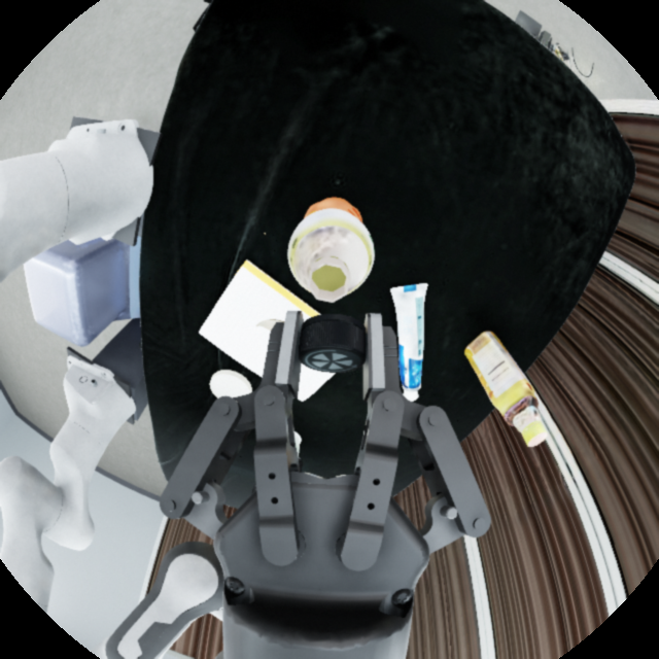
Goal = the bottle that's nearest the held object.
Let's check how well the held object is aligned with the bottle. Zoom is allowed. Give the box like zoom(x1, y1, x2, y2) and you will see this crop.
zoom(260, 250, 400, 390)
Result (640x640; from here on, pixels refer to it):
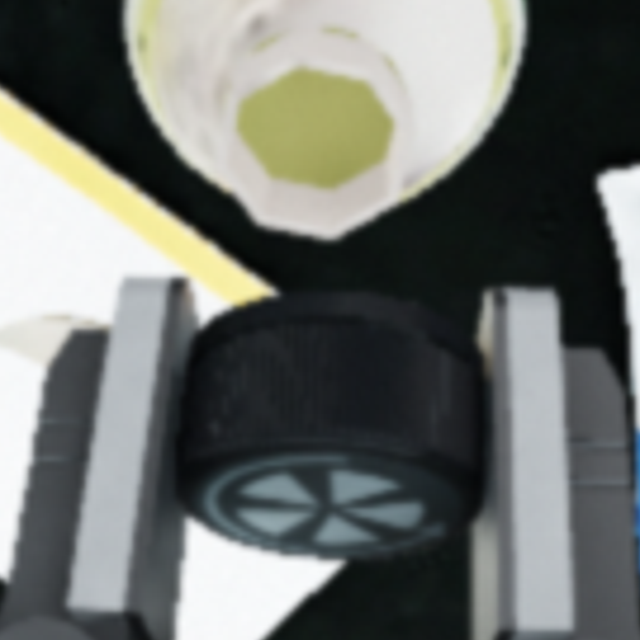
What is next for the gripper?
Swing the held object's tail end 28° toward the camera, pivoting on its leading end. Move the held object 3.6 mm left and 9.6 mm toward the camera. Then guide it straight on.
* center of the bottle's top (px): [314, 150]
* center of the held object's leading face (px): [335, 369]
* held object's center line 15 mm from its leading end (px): [329, 499]
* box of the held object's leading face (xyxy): [186, 288, 486, 436]
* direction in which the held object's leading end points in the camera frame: [0.05, -0.87, 0.49]
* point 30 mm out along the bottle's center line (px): [306, 259]
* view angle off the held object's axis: 61°
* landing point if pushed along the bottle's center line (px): [339, 219]
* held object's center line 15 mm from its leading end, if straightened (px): [333, 454]
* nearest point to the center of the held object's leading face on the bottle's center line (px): [304, 288]
